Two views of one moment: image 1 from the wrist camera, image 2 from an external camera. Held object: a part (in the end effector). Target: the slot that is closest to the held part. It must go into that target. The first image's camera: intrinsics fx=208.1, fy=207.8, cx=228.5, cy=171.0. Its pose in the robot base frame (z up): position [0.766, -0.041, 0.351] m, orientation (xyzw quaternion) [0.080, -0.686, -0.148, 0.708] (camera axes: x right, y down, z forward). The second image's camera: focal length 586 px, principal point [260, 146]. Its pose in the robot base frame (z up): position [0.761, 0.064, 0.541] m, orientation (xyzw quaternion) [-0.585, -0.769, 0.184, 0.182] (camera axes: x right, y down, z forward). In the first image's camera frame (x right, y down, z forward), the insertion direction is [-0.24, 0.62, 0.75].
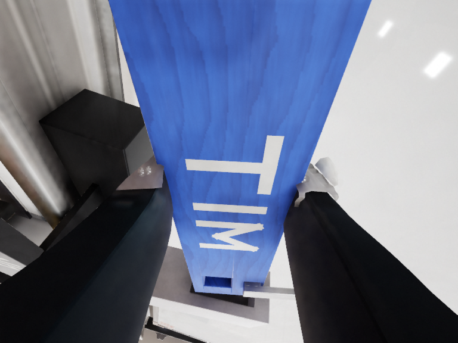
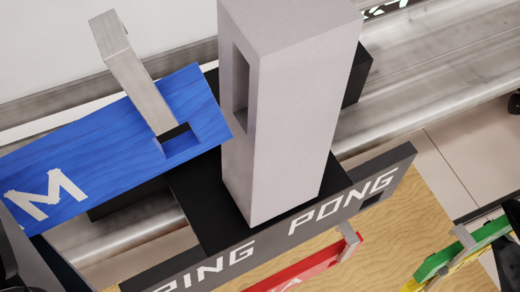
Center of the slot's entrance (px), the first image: [223, 289]
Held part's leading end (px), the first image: [227, 286]
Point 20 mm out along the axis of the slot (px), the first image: [232, 281]
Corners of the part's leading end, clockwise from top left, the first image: [197, 276], [258, 281], [259, 296], [194, 292]
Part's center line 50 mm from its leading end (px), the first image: [228, 244]
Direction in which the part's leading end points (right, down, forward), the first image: [-0.02, 0.72, 0.69]
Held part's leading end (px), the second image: [216, 101]
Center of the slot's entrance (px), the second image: [240, 91]
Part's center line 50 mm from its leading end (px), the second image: [82, 168]
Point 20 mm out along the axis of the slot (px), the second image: [186, 113]
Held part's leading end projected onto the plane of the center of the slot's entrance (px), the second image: [240, 92]
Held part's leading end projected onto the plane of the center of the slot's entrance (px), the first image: [223, 289]
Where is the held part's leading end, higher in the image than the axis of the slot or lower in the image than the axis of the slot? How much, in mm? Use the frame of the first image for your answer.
Lower, 0.2 mm
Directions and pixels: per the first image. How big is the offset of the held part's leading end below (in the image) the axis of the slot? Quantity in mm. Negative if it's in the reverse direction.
+0.2
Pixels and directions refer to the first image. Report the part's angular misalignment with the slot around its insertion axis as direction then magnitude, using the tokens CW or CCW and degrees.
CCW 5
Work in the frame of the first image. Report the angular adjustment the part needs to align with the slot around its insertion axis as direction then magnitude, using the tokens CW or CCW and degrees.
CW 5
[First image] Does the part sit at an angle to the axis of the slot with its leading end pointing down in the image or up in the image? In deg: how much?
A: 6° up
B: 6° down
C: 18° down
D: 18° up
B
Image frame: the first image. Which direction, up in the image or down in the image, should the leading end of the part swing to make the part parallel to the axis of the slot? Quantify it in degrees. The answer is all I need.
Up, 6°
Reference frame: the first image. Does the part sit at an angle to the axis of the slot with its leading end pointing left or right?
Right
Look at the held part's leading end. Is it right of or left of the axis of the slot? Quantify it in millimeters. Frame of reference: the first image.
Left, 0.1 mm
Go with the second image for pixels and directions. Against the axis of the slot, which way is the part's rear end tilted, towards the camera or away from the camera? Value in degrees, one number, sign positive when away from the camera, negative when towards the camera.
+14
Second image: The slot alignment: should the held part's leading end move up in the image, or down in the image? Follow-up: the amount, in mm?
Up, 0.2 mm
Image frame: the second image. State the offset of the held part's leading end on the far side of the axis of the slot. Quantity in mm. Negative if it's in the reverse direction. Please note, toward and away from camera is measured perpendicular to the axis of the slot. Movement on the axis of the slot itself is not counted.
-0.1
